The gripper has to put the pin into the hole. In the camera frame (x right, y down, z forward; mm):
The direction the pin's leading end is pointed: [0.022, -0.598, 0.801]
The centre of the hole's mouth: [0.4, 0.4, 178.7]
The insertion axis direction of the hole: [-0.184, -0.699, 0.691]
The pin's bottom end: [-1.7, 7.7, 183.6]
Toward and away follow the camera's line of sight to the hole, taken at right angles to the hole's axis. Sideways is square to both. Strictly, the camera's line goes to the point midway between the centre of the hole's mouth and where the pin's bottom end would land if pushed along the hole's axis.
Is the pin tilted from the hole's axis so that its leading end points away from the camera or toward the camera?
away
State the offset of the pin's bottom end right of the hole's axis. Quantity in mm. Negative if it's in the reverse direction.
-4
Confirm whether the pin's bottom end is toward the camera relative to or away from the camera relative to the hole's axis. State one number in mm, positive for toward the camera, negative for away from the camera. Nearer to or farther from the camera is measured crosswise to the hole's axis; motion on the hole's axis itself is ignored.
-8
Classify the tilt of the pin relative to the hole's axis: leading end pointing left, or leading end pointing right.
right
